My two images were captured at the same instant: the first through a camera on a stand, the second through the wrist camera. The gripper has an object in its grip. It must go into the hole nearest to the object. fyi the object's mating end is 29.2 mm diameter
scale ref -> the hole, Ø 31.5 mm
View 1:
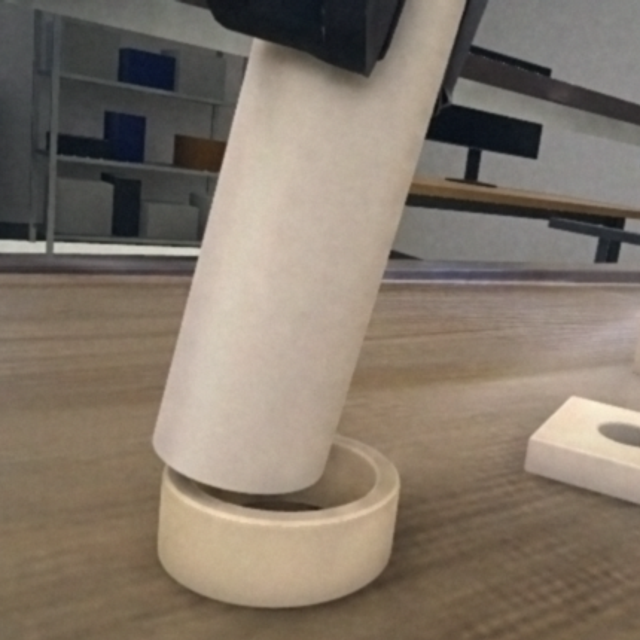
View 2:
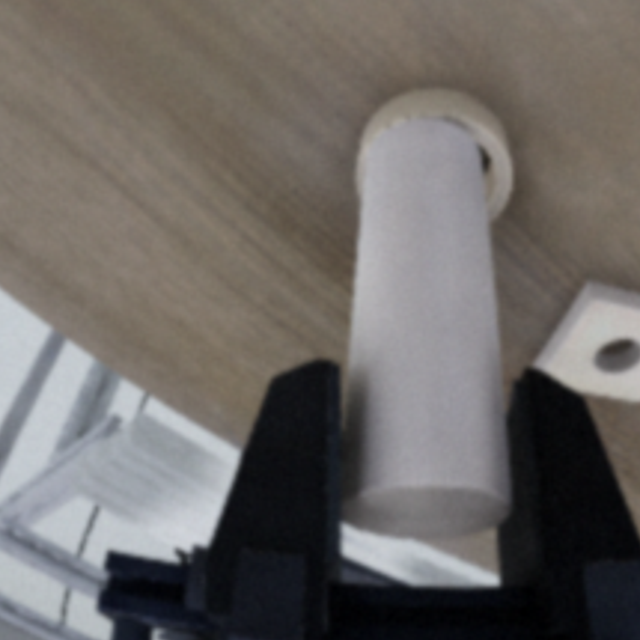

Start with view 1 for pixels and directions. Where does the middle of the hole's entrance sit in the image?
[286, 466]
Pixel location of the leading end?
[241, 452]
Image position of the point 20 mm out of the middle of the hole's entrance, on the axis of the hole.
[298, 359]
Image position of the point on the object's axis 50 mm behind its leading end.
[317, 176]
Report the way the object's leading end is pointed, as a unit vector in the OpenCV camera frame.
[-0.31, 0.93, 0.18]
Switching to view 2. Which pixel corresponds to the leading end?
[423, 163]
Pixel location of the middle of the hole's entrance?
[434, 183]
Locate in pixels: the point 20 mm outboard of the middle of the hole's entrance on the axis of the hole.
[434, 230]
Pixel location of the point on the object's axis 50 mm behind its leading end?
[425, 327]
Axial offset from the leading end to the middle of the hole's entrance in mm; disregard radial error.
2.5 mm
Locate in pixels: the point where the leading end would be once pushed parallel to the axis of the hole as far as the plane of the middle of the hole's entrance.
[424, 158]
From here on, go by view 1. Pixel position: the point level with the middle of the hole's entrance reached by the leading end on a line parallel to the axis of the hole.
[239, 465]
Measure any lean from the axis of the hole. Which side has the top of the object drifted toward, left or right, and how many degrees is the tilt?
Right, 9°
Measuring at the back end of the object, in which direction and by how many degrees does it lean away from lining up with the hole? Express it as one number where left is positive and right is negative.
-9°
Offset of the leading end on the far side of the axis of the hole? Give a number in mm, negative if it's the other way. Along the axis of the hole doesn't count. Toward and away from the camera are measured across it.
-0.5
